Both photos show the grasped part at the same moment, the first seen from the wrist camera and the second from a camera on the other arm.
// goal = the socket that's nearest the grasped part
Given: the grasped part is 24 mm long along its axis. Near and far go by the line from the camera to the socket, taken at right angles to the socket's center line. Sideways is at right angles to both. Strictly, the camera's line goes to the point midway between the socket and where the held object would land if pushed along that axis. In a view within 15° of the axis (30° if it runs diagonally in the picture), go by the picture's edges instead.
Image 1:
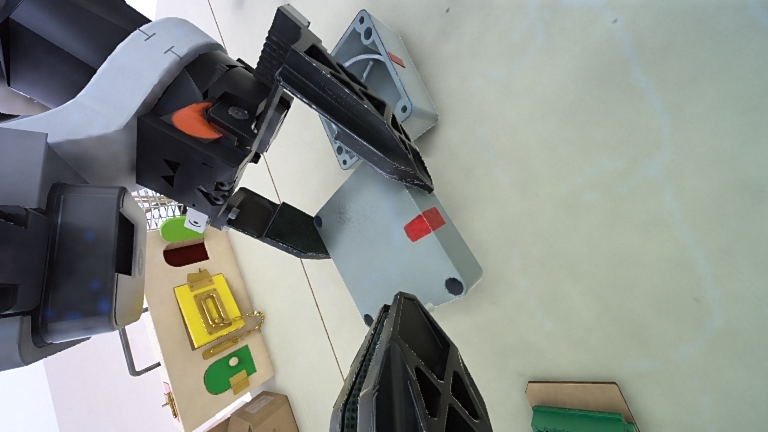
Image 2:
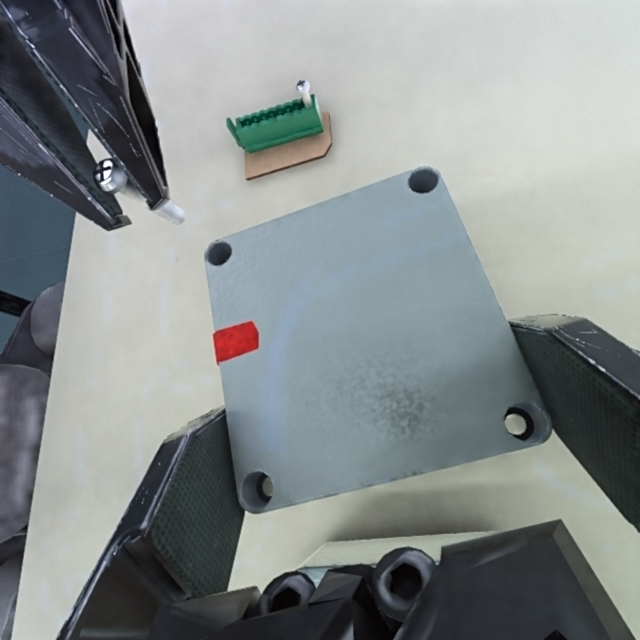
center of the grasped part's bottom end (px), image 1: [430, 307]
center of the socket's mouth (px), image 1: [453, 286]
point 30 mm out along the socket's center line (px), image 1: [418, 321]
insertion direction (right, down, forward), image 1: [0.62, -0.16, 0.77]
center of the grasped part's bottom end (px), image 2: [180, 217]
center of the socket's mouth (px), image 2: [219, 253]
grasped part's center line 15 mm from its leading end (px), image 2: [136, 191]
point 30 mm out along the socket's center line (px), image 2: [155, 194]
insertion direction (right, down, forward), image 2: [0.25, 0.29, 0.92]
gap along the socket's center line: 20.6 mm
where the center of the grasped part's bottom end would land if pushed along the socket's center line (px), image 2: [220, 254]
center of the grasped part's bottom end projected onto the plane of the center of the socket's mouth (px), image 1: [452, 285]
